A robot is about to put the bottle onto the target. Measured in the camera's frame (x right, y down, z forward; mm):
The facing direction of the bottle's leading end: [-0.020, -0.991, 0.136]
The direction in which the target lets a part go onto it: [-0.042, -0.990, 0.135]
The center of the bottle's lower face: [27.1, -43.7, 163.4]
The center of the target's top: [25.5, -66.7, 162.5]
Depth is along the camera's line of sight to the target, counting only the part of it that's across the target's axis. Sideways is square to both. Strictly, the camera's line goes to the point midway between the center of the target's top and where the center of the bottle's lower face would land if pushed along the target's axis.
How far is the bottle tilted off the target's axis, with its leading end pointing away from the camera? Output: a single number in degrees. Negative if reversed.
0

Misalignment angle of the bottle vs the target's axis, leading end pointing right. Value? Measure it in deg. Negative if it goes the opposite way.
1

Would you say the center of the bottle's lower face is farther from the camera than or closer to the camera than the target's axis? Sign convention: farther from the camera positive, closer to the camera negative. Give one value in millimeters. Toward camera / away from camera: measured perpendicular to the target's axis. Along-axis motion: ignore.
4.1
